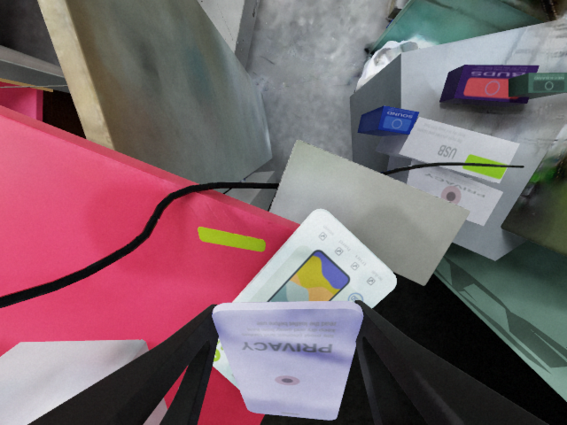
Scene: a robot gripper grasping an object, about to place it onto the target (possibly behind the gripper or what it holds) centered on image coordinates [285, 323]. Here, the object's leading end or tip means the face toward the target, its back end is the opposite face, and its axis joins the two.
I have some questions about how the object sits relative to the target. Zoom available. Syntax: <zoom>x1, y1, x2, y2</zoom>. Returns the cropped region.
<zoom>110, 105, 430, 425</zoom>
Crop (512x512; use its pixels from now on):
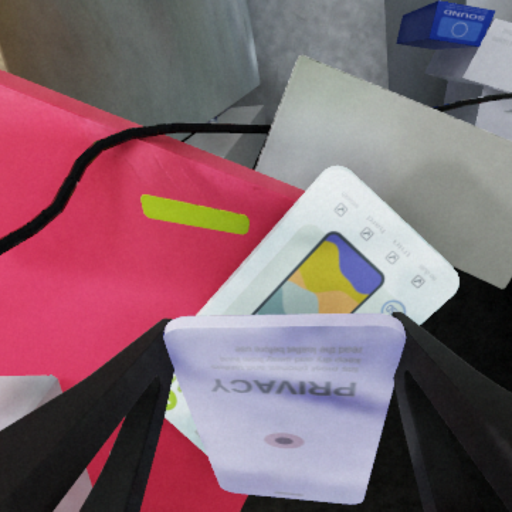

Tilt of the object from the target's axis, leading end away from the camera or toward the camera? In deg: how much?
Toward, 19°

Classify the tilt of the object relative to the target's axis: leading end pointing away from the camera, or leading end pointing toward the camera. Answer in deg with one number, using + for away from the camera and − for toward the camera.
-19

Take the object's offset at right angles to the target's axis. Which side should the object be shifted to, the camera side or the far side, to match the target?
The camera side, 10.9 mm.

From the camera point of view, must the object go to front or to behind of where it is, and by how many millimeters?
To front, 10.9 mm

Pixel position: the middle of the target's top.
x=281, y=349

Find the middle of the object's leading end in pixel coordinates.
x=285, y=428

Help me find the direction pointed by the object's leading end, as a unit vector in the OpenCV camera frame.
[0.06, -0.58, 0.81]

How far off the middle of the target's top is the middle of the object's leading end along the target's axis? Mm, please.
27.5 mm

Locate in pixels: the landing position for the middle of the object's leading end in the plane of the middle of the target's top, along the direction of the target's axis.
x=287, y=369

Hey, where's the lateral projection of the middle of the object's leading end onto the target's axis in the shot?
x=277, y=405

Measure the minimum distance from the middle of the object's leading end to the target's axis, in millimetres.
11.4 mm
